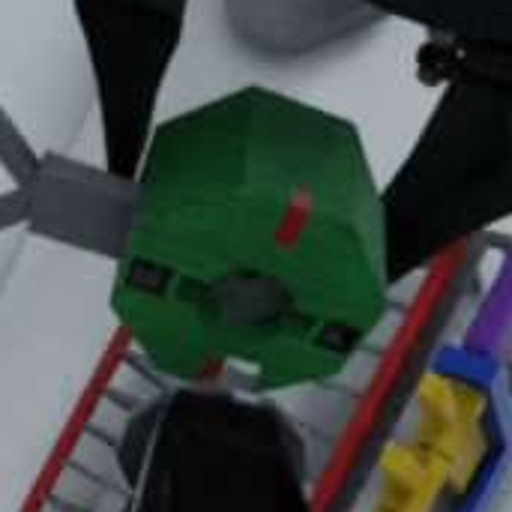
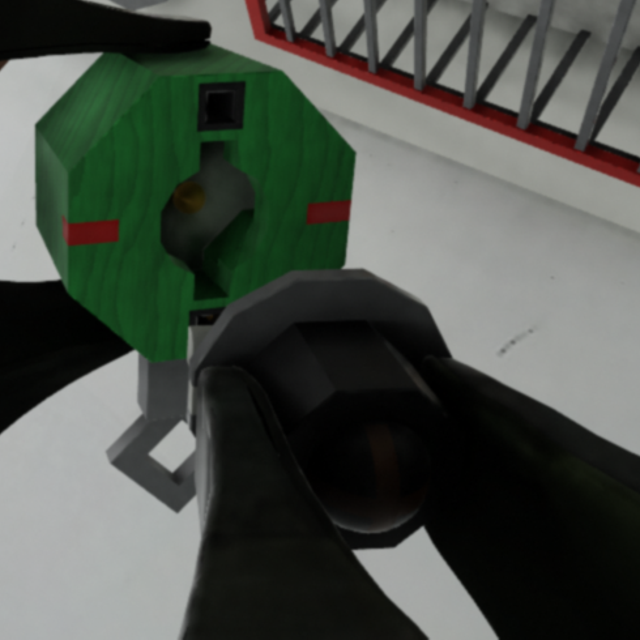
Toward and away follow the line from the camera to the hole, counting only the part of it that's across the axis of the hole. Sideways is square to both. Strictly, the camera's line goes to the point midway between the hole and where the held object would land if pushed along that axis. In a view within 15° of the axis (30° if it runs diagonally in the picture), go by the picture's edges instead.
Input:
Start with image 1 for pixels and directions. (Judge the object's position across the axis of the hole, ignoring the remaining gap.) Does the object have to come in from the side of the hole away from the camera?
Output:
No

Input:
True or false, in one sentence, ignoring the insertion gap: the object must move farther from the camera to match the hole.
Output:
True, it must move farther from the camera.

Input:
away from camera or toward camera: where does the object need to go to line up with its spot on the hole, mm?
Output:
away from camera, 4 mm

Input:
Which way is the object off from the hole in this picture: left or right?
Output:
left

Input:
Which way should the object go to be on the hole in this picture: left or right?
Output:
right

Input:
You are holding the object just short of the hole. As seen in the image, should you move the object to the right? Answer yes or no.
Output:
Yes

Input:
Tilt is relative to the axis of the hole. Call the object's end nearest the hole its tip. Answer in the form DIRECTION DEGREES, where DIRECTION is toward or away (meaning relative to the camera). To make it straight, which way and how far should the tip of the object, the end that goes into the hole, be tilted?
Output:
toward 10
